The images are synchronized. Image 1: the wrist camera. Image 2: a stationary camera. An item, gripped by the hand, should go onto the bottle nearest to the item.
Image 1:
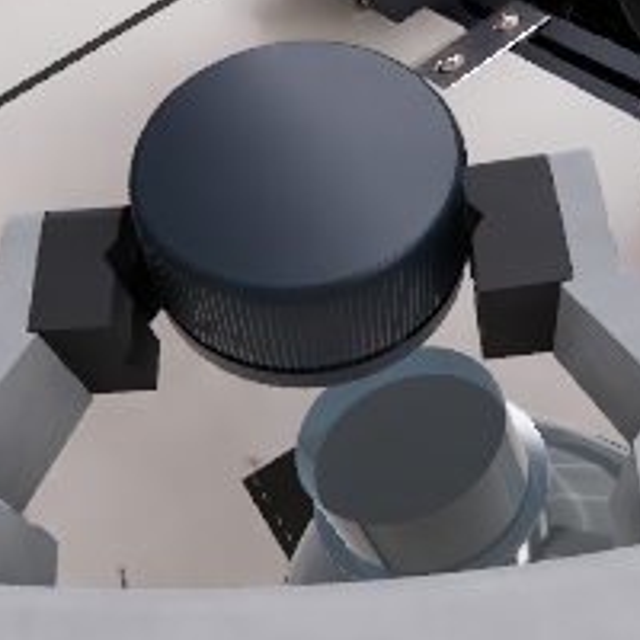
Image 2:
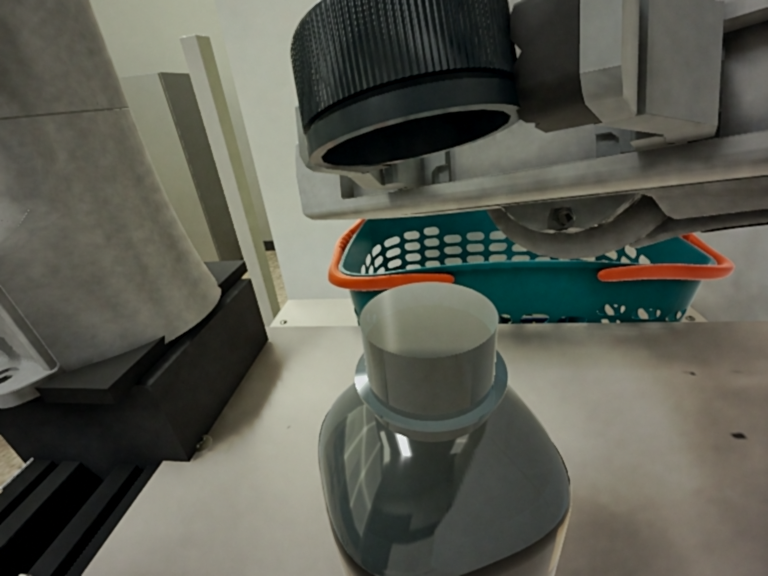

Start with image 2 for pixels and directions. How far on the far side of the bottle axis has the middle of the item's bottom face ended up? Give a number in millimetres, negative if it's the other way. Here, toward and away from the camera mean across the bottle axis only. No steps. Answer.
-1

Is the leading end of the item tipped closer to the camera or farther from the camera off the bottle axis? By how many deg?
17.3° closer

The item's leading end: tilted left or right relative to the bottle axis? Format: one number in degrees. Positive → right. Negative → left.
7.2

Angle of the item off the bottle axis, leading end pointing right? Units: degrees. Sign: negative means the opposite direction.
7.2
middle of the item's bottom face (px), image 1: [309, 250]
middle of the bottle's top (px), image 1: [398, 430]
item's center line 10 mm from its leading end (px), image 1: [301, 201]
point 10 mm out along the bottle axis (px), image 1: [377, 393]
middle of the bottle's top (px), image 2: [427, 313]
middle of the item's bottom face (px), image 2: [413, 143]
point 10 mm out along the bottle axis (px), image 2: [425, 276]
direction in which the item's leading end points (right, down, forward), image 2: [0.19, 0.97, 0.17]
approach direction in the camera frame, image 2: [0.09, 0.88, 0.47]
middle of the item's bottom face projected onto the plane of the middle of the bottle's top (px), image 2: [422, 317]
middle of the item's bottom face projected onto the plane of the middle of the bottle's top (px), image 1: [399, 421]

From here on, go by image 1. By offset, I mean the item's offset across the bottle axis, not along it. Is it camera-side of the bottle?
No.

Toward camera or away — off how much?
2 mm away from the camera.

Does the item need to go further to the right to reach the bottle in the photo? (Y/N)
N

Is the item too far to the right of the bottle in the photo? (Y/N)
Y
